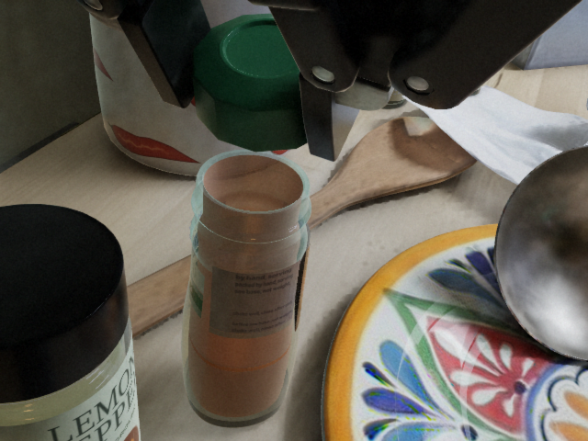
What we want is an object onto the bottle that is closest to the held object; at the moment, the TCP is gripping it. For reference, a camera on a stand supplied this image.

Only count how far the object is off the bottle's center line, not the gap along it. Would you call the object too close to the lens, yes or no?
No

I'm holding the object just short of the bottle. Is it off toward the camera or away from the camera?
It's off away from the camera.

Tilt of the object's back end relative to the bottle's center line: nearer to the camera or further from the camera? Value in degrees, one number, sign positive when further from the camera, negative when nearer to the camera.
-15

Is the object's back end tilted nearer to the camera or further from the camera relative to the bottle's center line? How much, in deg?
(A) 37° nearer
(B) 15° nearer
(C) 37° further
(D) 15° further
B

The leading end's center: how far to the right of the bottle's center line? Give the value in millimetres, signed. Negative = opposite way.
2

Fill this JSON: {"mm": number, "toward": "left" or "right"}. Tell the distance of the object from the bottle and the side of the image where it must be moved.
{"mm": 2, "toward": "left"}

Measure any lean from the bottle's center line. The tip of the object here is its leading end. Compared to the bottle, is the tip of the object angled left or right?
Right.

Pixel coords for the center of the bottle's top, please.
[254, 179]

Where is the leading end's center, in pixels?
[268, 98]

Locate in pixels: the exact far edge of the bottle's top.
[257, 148]

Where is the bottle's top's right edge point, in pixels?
[311, 185]

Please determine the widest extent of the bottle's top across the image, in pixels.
115 px

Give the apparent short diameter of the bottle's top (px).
66 px

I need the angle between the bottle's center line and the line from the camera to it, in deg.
55°

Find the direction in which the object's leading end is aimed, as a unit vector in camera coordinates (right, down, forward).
[-0.01, 0.59, 0.80]

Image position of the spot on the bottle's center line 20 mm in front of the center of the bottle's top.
[259, 121]

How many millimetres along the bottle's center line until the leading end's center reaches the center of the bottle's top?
26 mm

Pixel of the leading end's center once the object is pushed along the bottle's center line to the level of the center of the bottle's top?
[261, 176]
